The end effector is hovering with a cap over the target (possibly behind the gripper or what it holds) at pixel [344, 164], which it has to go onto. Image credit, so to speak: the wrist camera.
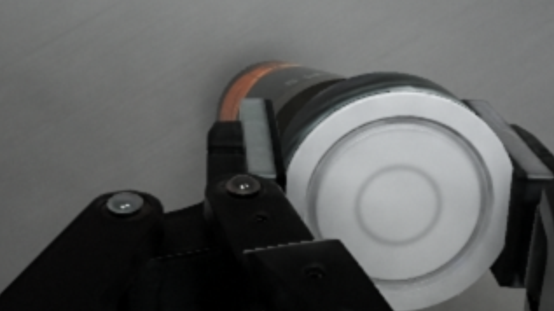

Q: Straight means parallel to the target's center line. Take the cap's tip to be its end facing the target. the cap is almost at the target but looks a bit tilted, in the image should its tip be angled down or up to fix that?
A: its tip should be angled down.
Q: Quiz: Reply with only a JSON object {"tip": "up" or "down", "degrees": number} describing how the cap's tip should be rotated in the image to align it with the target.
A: {"tip": "down", "degrees": 11}
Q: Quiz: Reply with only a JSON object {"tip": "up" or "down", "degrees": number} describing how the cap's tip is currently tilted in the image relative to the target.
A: {"tip": "up", "degrees": 11}
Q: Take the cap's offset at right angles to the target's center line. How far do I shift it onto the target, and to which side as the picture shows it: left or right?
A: 3.7 mm to the right
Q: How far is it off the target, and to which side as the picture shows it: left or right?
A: 3.7 mm to the left
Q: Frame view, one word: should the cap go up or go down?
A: down
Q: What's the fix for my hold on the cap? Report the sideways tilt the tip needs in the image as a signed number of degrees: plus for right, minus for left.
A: -5°
